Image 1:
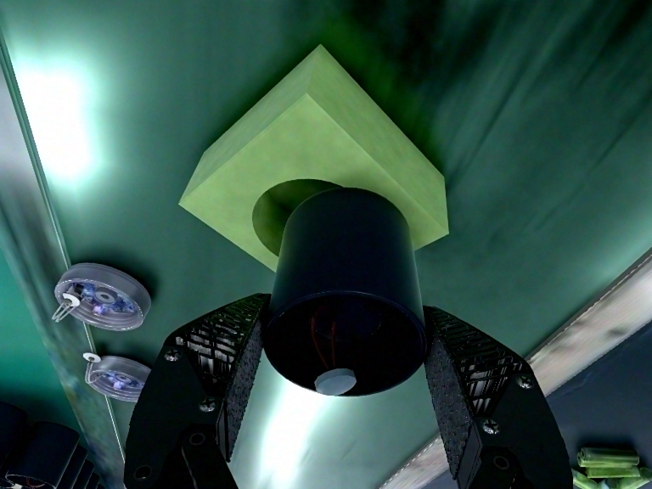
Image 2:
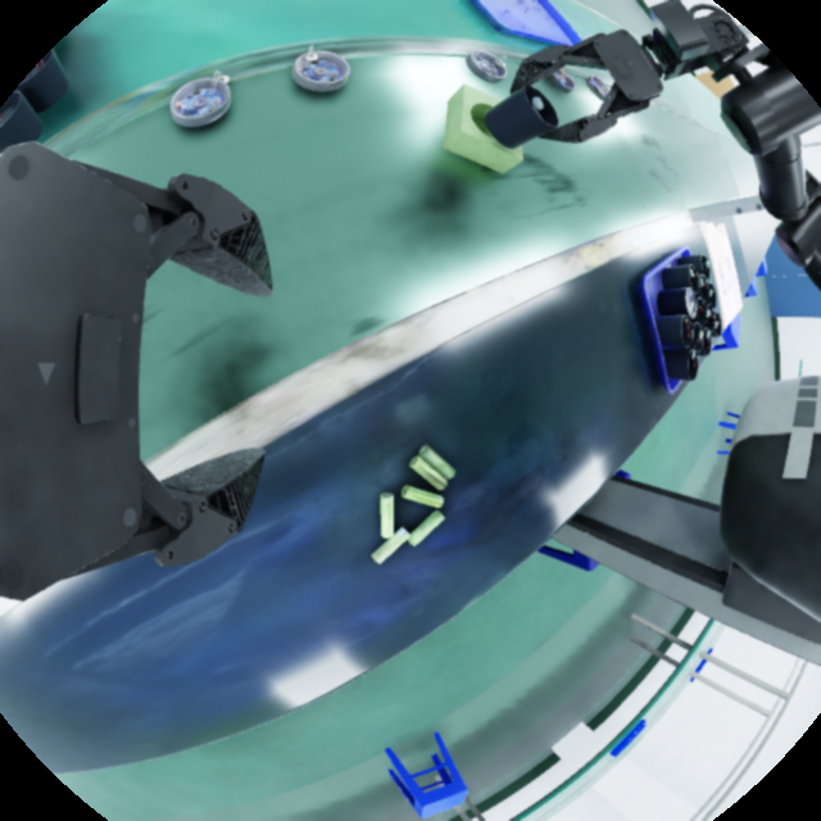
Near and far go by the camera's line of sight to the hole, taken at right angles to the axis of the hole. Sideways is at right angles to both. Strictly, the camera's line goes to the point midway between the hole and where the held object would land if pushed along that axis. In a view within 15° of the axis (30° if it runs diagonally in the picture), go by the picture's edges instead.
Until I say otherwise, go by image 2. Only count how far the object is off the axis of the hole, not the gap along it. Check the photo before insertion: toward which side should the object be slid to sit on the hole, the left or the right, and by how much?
The left, 17 mm
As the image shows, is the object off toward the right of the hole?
Yes
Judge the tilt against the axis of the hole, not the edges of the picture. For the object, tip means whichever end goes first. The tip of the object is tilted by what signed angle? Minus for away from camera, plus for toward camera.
+7°
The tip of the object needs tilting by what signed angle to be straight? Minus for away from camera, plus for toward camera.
-7°
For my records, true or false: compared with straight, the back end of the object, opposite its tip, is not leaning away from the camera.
False
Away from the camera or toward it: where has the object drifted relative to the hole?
Toward it
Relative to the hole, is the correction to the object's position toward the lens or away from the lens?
Away from the lens
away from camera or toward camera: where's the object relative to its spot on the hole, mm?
toward camera, 4 mm
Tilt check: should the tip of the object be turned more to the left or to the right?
right
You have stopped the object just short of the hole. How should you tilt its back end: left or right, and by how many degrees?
Left, 6°
